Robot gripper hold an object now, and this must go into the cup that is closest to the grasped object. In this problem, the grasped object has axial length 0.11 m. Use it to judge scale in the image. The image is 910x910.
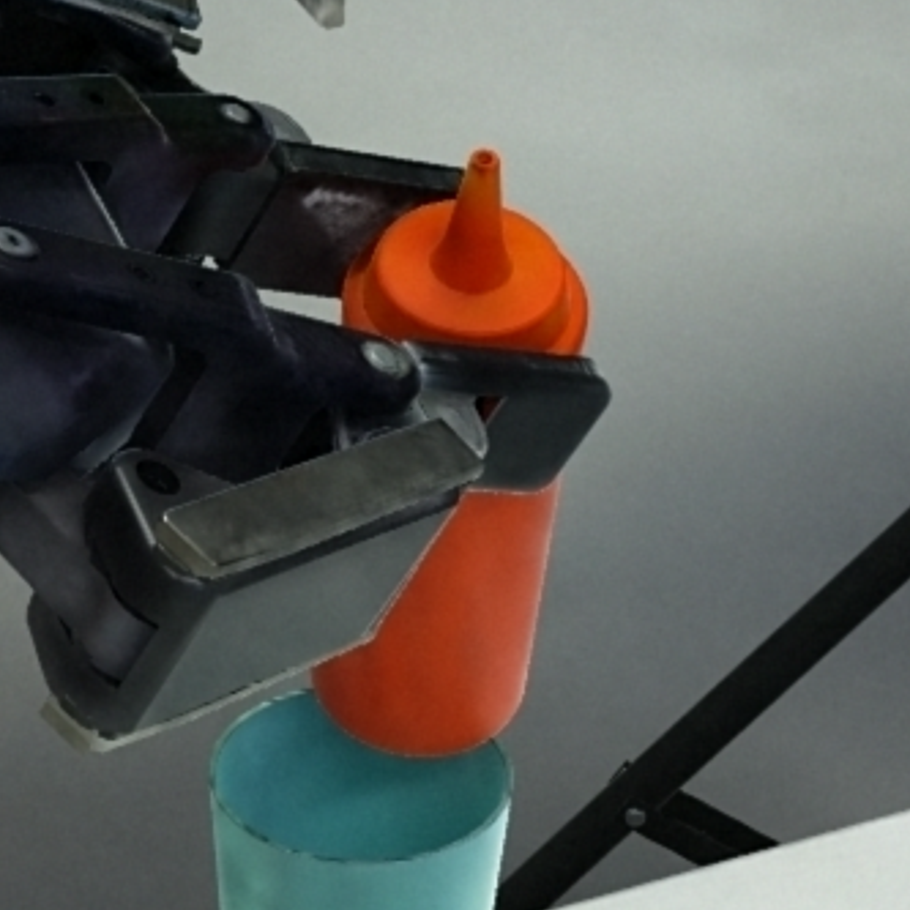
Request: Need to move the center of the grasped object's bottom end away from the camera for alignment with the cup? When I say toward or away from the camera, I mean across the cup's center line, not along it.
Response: no

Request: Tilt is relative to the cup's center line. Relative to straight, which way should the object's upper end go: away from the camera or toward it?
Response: Its upper end should go away from the camera.

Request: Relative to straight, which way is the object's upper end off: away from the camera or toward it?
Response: Its upper end is off toward the camera.

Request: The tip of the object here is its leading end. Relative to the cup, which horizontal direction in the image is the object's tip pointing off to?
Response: Left

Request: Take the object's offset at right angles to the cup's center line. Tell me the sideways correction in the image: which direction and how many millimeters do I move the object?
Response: Left, 8.1 mm

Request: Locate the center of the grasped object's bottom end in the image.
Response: (417, 674)

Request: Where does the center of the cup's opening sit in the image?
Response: (361, 770)

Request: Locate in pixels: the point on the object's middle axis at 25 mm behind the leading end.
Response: (430, 571)

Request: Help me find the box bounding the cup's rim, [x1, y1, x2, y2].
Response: [215, 687, 505, 859]

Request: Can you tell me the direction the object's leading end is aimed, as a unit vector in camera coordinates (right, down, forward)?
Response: [-0.09, 0.65, 0.76]

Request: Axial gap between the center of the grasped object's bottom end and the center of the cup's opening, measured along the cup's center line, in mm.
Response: 7.0 mm

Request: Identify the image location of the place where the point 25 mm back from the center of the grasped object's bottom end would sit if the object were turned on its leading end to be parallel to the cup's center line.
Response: (423, 541)

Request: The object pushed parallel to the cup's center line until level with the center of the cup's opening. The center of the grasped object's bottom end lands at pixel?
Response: (415, 710)
